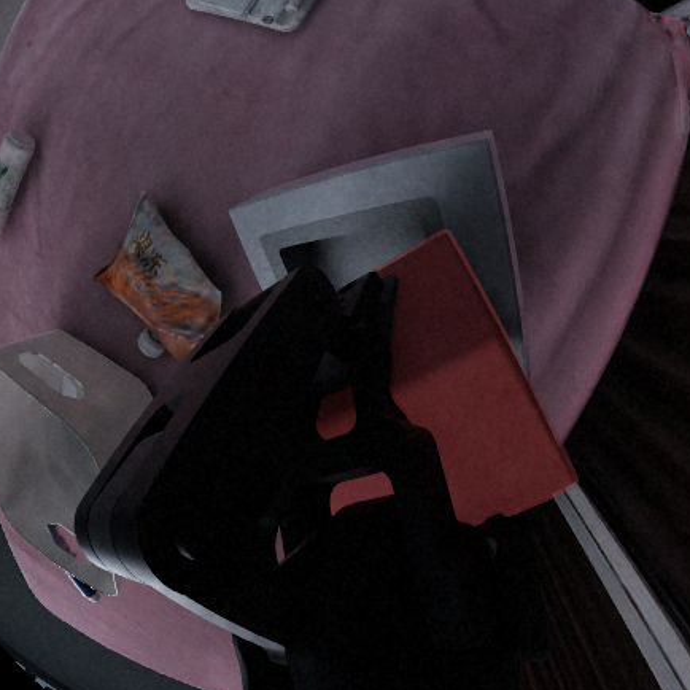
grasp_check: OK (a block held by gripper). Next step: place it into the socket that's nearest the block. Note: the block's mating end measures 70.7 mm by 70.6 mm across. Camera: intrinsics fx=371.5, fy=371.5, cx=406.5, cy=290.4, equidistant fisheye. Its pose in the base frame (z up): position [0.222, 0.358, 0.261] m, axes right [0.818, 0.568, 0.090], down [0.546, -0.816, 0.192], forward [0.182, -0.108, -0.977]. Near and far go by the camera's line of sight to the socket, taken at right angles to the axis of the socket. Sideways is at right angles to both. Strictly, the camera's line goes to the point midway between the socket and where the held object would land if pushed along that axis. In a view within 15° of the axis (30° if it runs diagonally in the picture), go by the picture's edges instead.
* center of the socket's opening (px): (366, 306)
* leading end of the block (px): (411, 338)
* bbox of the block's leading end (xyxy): [292, 224, 518, 420]
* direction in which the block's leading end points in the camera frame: [-0.06, -0.45, 0.89]
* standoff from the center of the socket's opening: 18.5 mm
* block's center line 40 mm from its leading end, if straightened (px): (382, 409)
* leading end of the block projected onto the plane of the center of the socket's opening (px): (421, 314)

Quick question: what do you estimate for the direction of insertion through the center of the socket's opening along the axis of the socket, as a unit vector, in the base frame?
[0.09, 0.45, -0.89]

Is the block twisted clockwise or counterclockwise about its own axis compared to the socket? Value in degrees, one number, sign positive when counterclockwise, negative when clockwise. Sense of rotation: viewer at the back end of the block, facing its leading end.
15

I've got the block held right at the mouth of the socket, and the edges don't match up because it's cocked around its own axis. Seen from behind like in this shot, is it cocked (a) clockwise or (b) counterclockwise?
b

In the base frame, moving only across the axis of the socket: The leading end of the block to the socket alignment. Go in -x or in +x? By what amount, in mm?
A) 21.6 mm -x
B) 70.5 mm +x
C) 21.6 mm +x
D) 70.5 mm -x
A

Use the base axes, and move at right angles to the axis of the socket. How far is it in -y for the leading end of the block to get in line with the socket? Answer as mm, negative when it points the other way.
12.4

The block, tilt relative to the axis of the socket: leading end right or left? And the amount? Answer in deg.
left, 15°

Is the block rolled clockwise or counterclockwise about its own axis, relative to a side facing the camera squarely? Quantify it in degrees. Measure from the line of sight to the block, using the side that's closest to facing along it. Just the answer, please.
counterclockwise, 24°

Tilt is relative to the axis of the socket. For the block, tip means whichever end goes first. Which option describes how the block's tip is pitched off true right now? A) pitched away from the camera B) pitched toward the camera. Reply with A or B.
A

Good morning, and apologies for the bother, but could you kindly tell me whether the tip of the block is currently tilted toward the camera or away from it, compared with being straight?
Away

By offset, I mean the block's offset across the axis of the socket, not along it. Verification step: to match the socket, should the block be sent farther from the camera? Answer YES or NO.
YES

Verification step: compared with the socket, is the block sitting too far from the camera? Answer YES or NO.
NO

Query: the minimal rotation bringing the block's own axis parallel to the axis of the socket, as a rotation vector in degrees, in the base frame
[13, -12, -5]
